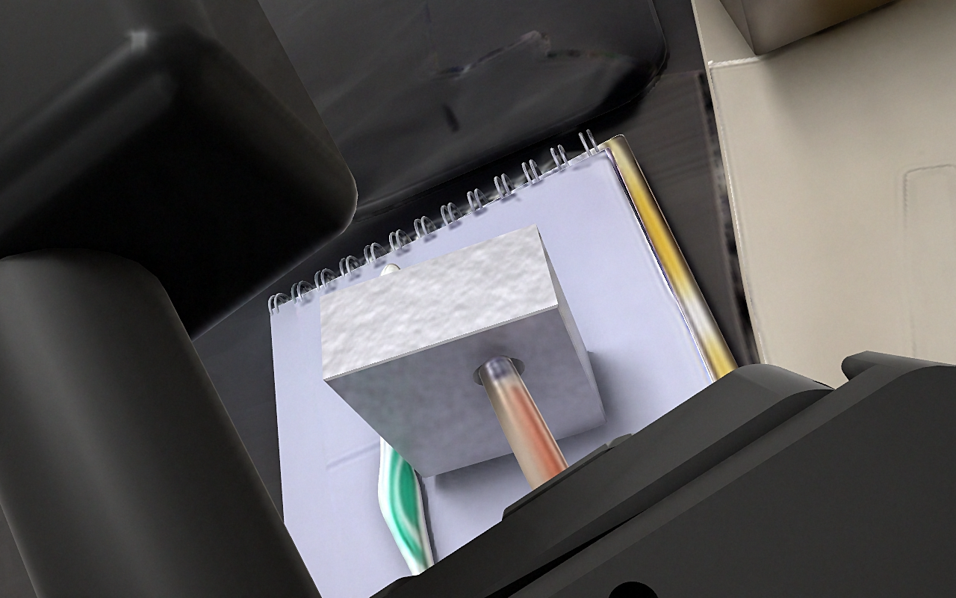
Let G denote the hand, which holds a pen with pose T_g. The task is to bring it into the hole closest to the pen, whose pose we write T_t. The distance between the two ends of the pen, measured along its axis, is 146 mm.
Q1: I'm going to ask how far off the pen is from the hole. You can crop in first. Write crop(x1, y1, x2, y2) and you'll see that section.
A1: crop(400, 240, 630, 470)
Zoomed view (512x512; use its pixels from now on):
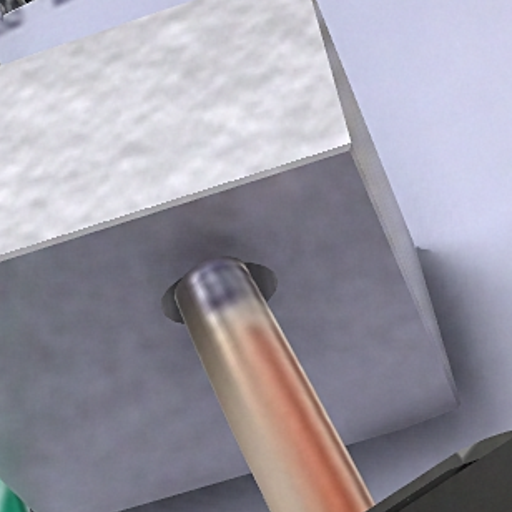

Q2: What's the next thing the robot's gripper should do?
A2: Tilt the pen's tail end 12 degrees to the left and 7 degrees away from the viewer, pivoting on its leading end. Move the pen 8.1 mm away from the viewer. Then push it straight in.
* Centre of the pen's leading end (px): (210, 282)
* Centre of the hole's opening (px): (219, 294)
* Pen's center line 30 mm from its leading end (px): (311, 481)
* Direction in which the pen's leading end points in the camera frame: [-0.34, -0.64, 0.69]
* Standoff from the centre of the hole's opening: 3.1 mm
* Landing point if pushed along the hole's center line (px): (206, 261)
